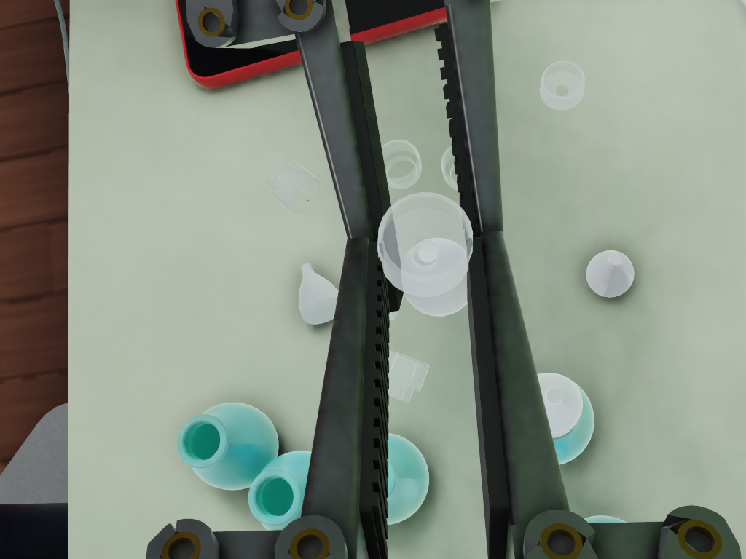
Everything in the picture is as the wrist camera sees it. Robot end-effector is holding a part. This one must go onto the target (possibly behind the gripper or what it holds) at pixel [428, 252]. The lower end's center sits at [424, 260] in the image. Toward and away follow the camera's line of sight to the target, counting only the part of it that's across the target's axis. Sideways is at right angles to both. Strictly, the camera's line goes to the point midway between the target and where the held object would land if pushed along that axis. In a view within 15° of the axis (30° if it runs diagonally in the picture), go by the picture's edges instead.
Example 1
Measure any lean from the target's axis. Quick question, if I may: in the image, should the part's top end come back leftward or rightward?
It should come back 7° leftward.

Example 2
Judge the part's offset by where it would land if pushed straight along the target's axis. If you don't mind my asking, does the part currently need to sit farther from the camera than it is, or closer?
farther

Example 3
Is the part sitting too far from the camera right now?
No

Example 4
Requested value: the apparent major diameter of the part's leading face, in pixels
24 px

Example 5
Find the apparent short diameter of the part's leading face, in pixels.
23 px

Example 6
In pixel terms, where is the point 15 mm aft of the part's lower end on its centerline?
[425, 238]

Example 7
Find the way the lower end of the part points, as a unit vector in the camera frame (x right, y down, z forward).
[0.05, 0.26, 0.96]

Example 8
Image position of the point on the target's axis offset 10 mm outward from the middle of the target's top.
[422, 240]

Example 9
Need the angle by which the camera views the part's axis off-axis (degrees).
17°

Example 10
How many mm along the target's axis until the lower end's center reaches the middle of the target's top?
8 mm

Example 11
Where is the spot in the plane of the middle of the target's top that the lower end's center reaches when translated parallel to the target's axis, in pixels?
[428, 269]

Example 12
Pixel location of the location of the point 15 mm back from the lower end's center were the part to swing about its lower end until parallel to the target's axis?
[416, 240]

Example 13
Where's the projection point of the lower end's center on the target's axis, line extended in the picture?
[423, 242]
